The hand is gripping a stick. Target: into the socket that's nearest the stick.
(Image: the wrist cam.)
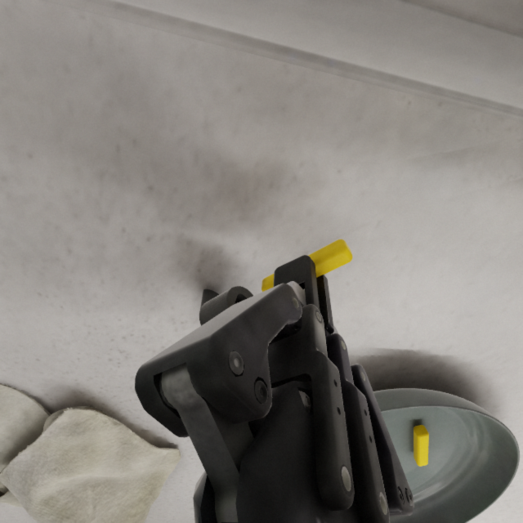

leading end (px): x=265, y=290
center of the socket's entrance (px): x=243, y=306
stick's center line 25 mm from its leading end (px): x=302, y=271
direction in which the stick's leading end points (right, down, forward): [-0.82, 0.45, 0.36]
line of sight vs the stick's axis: 67°
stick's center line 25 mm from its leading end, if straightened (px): x=298, y=273
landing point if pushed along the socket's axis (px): x=244, y=301

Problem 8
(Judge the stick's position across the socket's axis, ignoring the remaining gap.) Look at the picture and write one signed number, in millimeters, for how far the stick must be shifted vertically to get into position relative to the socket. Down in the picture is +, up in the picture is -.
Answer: +2.6 mm

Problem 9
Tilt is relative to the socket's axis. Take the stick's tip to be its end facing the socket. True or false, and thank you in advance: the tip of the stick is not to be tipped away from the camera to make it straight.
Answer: False

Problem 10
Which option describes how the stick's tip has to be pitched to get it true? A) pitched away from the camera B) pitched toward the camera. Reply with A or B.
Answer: A

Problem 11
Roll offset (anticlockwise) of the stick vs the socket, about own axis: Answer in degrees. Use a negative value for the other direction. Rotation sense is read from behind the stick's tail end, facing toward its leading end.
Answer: 0

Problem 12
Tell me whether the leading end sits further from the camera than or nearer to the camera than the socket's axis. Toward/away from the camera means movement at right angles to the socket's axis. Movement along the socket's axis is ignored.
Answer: further

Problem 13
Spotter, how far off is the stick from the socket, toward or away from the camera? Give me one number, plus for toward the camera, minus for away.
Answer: -2.5 mm

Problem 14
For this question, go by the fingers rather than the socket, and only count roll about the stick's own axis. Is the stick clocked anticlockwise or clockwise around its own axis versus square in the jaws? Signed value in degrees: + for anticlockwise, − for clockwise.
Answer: -3
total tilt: 14°
